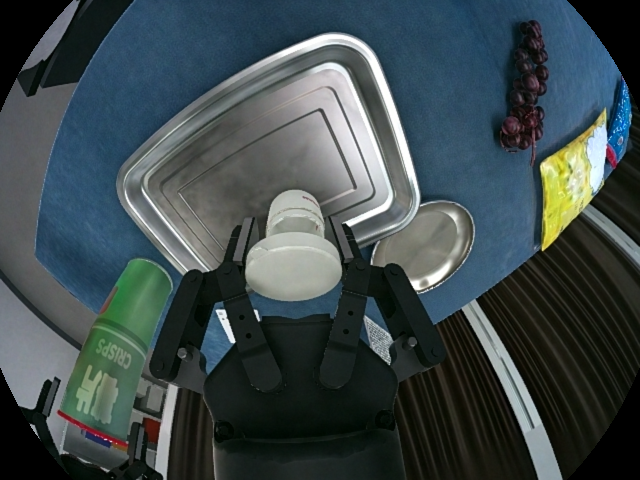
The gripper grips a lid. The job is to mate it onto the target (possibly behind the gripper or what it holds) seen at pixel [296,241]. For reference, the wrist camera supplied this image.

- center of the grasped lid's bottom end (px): [293, 264]
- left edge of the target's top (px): [265, 242]
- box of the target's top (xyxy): [266, 214, 326, 264]
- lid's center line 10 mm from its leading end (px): [293, 278]
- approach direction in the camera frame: [-0.11, -0.57, 0.81]
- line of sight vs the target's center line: 35°
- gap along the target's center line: 42.7 mm
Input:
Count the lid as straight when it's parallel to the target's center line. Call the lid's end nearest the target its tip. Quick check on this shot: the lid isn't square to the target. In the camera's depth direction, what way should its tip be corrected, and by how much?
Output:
Away from the camera, 13°
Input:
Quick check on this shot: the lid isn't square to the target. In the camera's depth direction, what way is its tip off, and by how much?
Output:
Toward the camera, 13°
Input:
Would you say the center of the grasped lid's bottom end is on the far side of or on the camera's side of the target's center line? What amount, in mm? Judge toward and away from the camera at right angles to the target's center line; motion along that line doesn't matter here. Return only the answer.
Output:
camera's side, 14.2 mm
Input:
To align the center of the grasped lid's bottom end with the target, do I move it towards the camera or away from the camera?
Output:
away
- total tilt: 13°
